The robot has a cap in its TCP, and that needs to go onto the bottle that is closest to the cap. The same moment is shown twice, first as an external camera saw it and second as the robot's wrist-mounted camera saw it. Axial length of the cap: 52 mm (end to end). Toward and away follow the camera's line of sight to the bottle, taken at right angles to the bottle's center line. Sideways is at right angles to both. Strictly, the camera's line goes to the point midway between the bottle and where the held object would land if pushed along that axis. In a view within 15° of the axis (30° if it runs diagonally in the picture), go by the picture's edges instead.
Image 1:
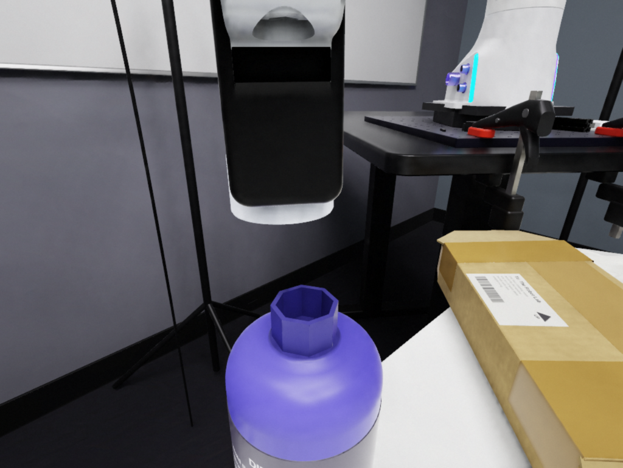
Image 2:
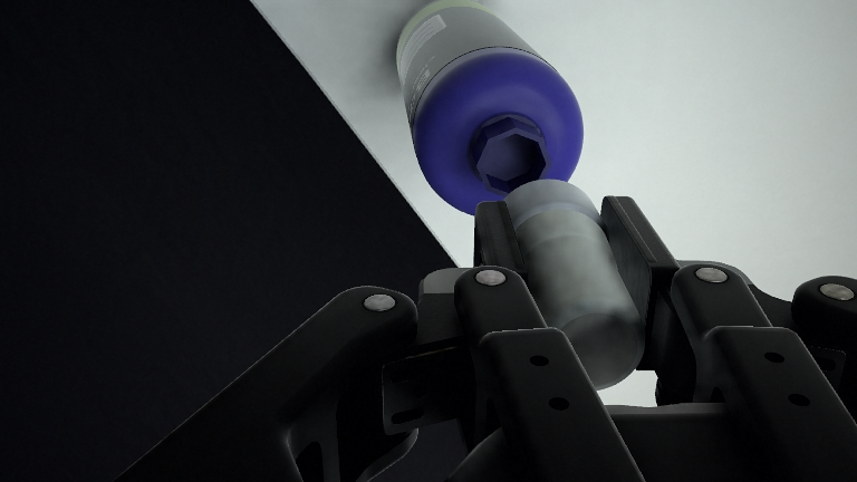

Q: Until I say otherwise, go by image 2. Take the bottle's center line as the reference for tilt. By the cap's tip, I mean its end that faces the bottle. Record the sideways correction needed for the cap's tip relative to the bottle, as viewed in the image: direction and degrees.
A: Left, 3°
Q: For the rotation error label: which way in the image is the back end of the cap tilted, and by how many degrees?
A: Left, 3°
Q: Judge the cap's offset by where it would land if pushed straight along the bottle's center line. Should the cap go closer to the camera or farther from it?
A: Closer
